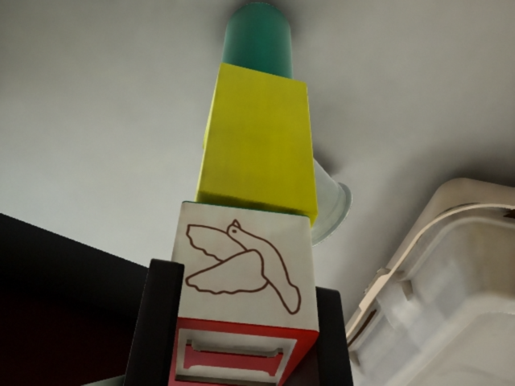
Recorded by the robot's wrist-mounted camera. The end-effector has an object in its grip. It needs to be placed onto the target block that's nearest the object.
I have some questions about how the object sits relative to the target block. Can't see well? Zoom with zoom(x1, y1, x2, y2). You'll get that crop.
zoom(70, 106, 350, 386)
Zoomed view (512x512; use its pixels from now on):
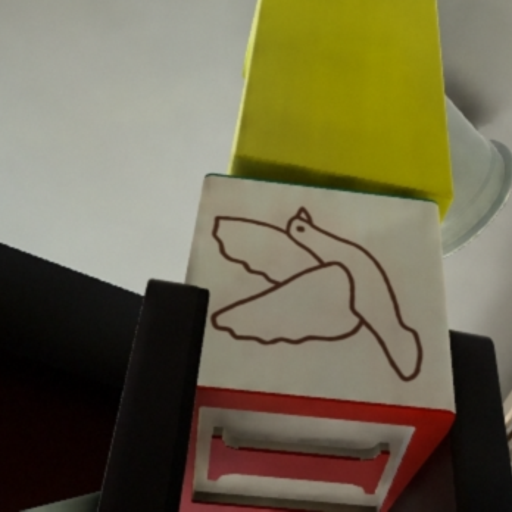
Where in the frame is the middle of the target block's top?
(321, 248)
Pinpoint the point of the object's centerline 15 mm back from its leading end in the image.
(302, 354)
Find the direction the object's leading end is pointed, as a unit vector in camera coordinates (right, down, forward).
[0.02, -0.70, 0.72]
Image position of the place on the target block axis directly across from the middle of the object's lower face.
(320, 262)
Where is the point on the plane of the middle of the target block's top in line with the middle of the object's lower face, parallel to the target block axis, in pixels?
(309, 246)
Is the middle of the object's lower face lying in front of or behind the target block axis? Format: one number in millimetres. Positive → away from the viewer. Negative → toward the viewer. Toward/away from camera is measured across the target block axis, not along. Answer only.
0
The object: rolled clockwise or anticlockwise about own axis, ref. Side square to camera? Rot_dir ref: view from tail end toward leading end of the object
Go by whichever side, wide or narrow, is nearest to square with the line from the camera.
Clockwise
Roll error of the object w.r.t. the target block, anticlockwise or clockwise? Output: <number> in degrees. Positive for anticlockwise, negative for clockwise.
+5.3
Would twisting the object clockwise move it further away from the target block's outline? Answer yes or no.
No
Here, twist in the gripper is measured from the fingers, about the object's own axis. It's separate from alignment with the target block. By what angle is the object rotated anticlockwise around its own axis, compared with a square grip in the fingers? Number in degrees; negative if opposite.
+7.4
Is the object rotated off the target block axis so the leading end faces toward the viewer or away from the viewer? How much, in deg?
0.3 deg toward
